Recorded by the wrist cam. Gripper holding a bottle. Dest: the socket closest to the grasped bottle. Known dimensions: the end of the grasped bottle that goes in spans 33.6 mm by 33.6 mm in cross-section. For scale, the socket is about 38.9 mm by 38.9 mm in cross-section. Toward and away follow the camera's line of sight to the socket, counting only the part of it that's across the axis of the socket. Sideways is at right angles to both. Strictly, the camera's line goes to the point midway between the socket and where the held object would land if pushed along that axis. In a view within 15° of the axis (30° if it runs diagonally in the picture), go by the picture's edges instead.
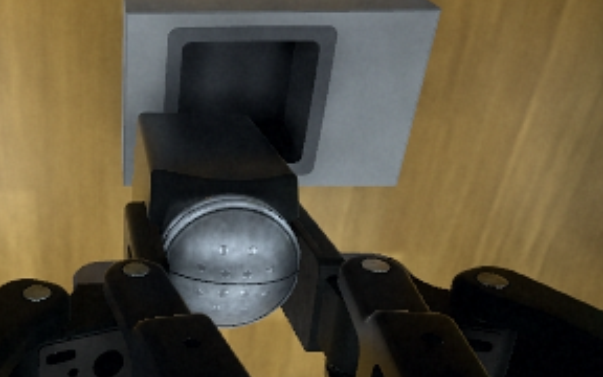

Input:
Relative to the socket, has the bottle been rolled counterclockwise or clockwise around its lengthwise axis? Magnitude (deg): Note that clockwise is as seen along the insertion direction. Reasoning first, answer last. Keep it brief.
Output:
Across its leading end, its midline runs from [133, 163] to [243, 167]
Matched to the socket, that would run from [133, 166] to [243, 164]
So it's rolled about 3° clockwise
Answer: 3 degrees clockwise
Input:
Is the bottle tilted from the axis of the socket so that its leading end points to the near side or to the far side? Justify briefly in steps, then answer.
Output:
If it were straight, the bottle would be seen about 28° from end-on
It's seen about 22° from end-on
Its rear end leans 28 - 22 = 6° to the near side, so its leading end points to the far side
Answer: Far side
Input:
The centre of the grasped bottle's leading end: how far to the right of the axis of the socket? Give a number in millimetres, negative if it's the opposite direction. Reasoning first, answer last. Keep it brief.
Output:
Leading end at [188, 165], socket at [244, 105]
Gap along the axis ≈ 6.1 mm
Pushed straight in, it lands at [186, 156]
Its miss has a component of 70.2 px left
Scale that way ≈ 3.38 px/mm
Offset = 70.2 / 3.38 = 20.8 mm
Answer: -20.8
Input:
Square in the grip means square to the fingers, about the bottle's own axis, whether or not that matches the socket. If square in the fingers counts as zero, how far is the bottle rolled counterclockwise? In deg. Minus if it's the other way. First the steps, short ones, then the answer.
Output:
Across its leading end, its midline runs from [133, 163] to [243, 167]
Square in the fingers, that would run from [133, 166] to [243, 165]
So it's rolled about 2° clockwise
Answer: -2
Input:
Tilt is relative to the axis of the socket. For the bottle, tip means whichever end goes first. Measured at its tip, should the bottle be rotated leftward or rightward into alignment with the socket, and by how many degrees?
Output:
Rightward, 4°
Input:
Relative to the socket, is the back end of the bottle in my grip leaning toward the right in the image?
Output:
Yes
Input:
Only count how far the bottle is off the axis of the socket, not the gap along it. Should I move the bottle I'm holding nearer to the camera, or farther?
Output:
I should move it nearer.
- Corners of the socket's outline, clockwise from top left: [182, 41], [322, 40], [301, 163], [174, 164]
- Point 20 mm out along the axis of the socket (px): [256, 134]
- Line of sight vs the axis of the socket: 25 degrees
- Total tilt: 8 degrees
